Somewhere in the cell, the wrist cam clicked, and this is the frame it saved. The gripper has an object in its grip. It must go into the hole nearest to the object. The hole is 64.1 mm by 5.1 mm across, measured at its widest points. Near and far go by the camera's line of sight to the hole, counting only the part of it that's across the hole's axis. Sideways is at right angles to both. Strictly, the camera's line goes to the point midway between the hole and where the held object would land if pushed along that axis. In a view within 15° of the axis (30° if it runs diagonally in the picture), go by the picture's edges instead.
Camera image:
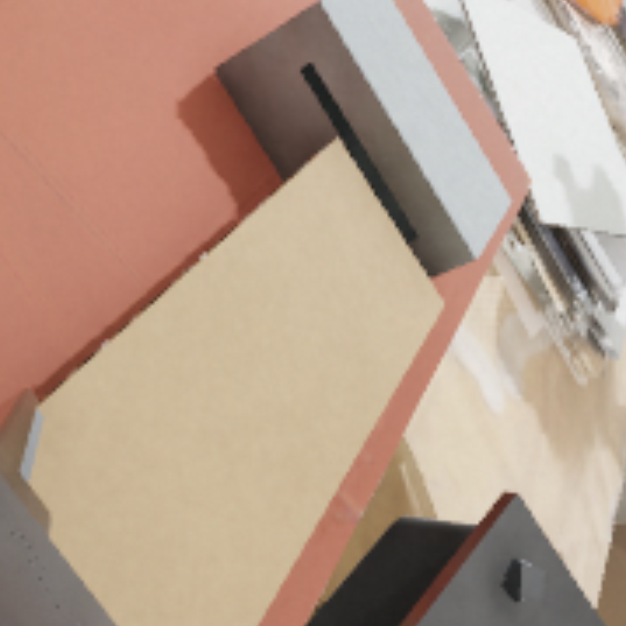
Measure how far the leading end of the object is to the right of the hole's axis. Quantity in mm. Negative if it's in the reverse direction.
21.2

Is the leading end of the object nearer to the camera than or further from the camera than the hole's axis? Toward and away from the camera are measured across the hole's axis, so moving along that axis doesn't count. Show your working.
Leading end at (388, 223), hole at (359, 154)
Gap along the axis ≈ 7.3 mm
Pushed straight in, it lands at (396, 214)
Its miss has a component of 18.2 px further from the camera
Scale that way ≈ 2.76 px/mm
Offset = 18.2 / 2.76 = 6.6 mm
Answer: further

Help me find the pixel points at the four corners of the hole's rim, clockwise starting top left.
(299, 69), (311, 61), (419, 237), (406, 243)

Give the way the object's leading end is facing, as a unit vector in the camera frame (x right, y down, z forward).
[0.36, -0.37, 0.86]
